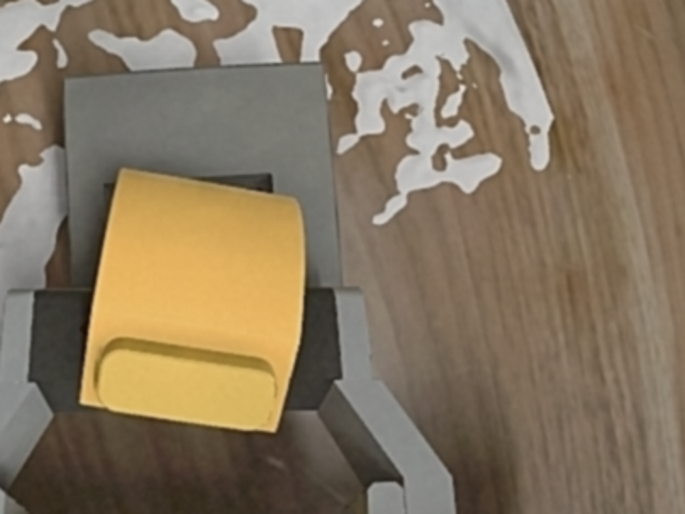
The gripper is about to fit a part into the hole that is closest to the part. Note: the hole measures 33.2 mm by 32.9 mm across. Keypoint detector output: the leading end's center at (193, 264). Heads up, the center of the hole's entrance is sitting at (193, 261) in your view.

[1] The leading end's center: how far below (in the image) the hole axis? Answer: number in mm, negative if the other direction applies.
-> 1
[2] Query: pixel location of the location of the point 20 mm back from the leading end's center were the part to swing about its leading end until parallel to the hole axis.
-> (194, 258)
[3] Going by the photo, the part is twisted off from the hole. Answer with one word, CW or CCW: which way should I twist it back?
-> CCW
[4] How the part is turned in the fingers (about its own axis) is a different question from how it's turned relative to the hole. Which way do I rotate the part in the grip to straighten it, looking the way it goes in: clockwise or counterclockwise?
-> counterclockwise
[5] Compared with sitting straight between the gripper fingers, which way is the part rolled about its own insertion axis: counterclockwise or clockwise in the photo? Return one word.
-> clockwise
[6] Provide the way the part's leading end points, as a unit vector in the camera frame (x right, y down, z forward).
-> [-0.03, -0.37, 0.93]
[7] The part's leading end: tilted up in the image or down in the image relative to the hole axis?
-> Up
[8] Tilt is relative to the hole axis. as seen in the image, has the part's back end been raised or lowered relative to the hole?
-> it's been lowered.
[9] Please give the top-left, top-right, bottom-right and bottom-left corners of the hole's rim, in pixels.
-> (103, 183), (271, 172), (283, 340), (113, 352)
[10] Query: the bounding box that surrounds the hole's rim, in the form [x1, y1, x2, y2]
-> [103, 172, 283, 352]
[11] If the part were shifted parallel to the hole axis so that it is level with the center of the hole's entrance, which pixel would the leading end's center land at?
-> (192, 266)
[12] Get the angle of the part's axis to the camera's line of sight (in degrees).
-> 20
